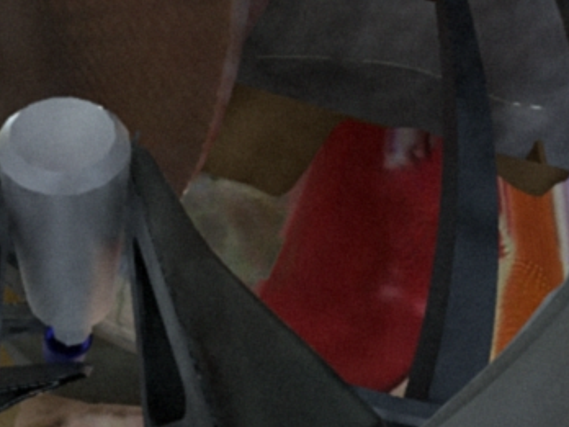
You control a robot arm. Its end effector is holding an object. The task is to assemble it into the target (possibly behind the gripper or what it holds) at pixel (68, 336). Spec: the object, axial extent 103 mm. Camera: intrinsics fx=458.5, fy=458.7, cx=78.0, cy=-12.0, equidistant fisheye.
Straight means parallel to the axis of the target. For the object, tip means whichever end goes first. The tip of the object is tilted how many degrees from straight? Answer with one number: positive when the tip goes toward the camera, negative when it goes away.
+2°

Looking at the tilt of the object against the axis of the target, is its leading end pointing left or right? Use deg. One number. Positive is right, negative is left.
+7

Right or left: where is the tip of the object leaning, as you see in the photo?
right

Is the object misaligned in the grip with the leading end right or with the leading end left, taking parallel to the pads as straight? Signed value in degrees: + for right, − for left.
+1

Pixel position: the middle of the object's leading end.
(71, 328)

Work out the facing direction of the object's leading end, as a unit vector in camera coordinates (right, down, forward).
[0.01, 0.89, 0.45]

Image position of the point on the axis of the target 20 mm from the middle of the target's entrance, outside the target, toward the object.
(73, 322)

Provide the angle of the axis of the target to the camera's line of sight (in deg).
16

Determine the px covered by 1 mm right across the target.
2.7

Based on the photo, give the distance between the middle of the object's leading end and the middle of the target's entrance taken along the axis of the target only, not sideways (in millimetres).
10.2

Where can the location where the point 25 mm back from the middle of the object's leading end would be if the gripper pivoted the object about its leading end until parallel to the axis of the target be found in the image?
(79, 307)

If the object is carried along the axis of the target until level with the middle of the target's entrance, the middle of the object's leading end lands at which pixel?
(69, 335)
